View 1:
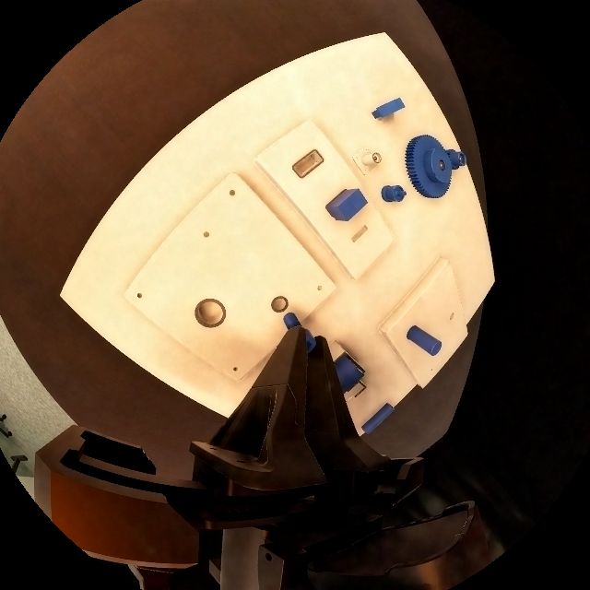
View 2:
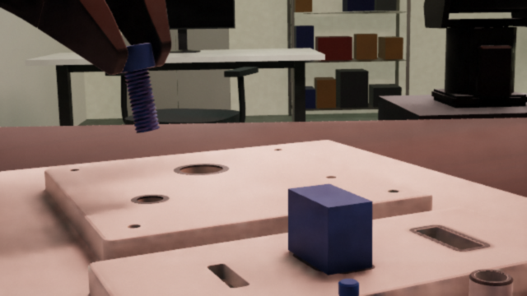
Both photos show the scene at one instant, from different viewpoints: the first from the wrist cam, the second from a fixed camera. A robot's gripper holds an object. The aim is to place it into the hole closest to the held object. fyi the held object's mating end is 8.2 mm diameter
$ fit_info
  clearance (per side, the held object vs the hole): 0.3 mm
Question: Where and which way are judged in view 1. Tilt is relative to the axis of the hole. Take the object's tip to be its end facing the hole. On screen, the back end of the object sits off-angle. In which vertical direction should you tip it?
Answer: Up
